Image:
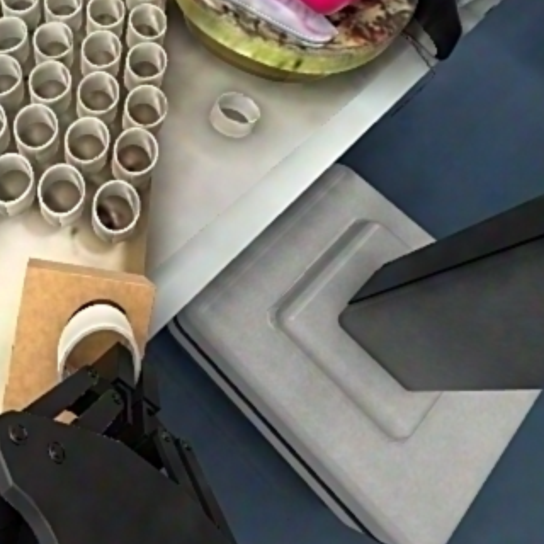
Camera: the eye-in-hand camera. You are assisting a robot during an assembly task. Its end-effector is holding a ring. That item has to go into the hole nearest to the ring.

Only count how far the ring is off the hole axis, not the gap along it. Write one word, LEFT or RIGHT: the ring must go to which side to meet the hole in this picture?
RIGHT
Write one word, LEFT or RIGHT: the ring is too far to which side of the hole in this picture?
LEFT
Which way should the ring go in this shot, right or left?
It should go right.
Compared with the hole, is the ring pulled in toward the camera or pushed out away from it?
Pulled in
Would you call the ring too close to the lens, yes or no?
Yes
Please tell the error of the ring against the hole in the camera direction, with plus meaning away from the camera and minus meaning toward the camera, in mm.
-3 mm
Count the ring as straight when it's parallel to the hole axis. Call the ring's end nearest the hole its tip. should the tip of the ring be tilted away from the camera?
yes
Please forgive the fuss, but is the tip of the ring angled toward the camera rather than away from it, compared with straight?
Yes
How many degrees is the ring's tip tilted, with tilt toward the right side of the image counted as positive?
4°
